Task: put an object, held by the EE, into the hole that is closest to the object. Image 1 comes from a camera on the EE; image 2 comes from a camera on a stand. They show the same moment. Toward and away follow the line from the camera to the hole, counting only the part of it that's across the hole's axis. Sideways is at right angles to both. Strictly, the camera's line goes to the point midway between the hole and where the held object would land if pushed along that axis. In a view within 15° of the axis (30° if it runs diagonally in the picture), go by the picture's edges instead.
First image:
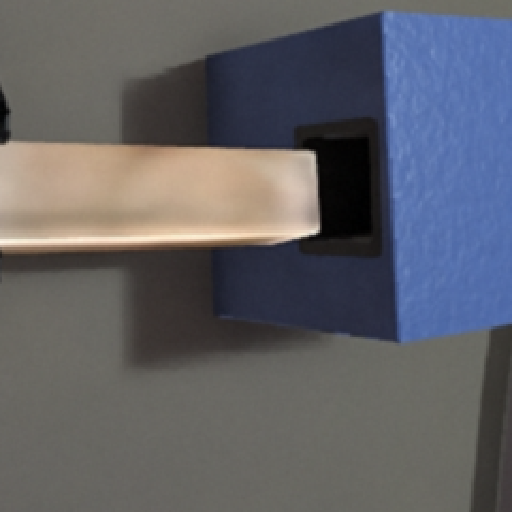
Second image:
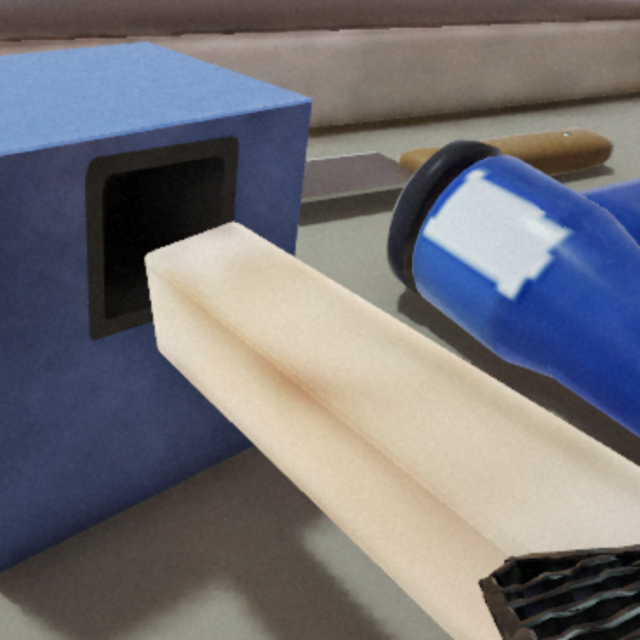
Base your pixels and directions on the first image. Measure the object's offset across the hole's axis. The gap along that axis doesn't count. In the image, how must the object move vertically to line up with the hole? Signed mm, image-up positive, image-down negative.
+1.7 mm
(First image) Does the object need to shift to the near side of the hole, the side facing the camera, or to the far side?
near
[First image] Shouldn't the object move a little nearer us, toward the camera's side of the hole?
Yes
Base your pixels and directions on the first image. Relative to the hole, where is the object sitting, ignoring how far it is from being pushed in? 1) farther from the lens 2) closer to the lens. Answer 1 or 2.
1
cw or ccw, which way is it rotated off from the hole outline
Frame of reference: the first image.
ccw
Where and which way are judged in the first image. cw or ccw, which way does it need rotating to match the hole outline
cw
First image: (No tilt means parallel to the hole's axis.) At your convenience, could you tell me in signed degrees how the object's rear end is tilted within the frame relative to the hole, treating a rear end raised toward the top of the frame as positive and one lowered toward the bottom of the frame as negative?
+3°
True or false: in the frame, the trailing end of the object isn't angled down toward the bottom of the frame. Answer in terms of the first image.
True
